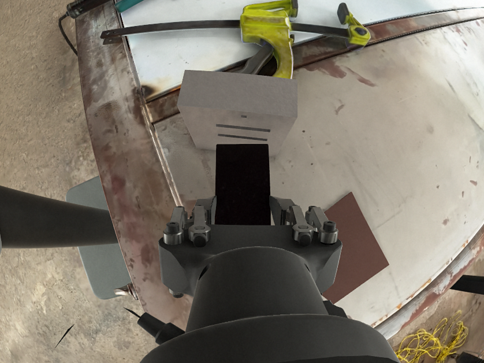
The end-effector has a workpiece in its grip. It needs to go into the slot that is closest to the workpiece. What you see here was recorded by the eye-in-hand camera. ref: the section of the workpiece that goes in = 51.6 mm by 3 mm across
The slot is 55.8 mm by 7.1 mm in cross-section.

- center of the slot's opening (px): (243, 128)
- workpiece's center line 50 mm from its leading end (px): (242, 194)
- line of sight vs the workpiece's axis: 70 deg
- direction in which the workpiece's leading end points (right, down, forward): [0.02, -0.95, 0.31]
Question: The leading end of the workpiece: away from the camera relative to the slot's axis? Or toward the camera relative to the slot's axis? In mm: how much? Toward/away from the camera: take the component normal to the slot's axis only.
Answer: Can't tell exactly from this view: probably between 7.0 mm toward and 5.0 mm away. A closer look or another angle would help.
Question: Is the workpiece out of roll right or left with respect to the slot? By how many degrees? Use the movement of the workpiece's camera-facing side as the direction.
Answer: 0 deg
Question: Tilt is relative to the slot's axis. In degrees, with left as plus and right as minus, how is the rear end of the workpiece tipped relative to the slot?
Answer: -7°
